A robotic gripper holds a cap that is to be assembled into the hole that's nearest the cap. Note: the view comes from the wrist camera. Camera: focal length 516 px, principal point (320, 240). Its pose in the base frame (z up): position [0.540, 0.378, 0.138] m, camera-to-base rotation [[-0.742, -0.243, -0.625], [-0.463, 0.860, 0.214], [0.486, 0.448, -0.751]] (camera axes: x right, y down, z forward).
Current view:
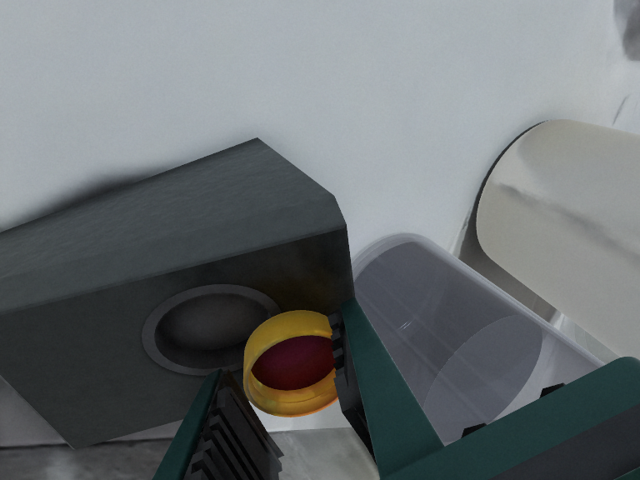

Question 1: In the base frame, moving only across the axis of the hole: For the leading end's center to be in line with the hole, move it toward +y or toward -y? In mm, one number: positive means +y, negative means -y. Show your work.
Move to the right ≈ -18.1 mm, along [-0.78, -0.56, 0.28]
Move away from the viewer ≈ -7.0 mm, along [-0.62, 0.77, -0.16]
y: -18.1 × -0.56 + -7.0 × 0.77 = 4.7 mm
So: 4.7

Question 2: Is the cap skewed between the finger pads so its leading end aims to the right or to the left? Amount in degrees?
0°

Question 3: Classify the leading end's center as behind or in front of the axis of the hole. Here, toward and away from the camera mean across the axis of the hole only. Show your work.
Leading end at (293, 348), hole at (215, 333)
Gap along the axis ≈ 3.7 mm
Pushed straight in, it lands at (290, 336)
Its miss has a component of 17.7 px away from the viewer
Scale that way ≈ 2.54 px/mm
Offset = 17.7 / 2.54 = 7.0 mm
So: Behind

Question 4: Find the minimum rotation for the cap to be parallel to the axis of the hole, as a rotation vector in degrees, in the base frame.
[-9, -7, 3]

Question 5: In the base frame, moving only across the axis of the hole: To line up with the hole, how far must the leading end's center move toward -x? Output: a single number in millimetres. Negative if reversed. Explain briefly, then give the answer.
Move to the right ≈ -18.1 mm, along [-0.78, -0.56, 0.28]
Move away from the viewer ≈ -7.0 mm, along [-0.62, 0.77, -0.16]
x: -18.1 × -0.78 + -7.0 × -0.62 = 18.5 mm
So: -18.5

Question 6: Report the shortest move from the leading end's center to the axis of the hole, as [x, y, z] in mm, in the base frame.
[18.4, 4.8, -4.0]

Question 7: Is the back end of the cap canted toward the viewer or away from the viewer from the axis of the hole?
Toward

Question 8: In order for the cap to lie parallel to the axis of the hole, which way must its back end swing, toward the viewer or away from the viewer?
Away

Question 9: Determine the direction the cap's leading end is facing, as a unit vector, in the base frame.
[-0.25, -0.13, -0.96]
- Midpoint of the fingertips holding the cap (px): (304, 380)
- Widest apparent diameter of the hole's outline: 119 px
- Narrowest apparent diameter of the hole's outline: 74 px
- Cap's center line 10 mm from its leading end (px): (301, 376)
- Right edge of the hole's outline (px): (272, 322)
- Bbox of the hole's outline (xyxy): [154, 292, 272, 368]
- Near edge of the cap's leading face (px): (288, 308)
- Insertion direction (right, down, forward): [-0.23, -0.65, 0.73]
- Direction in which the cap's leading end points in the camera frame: [-0.22, -0.48, 0.85]
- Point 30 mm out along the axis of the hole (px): (227, 451)
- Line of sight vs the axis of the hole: 51°
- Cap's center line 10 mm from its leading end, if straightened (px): (301, 381)
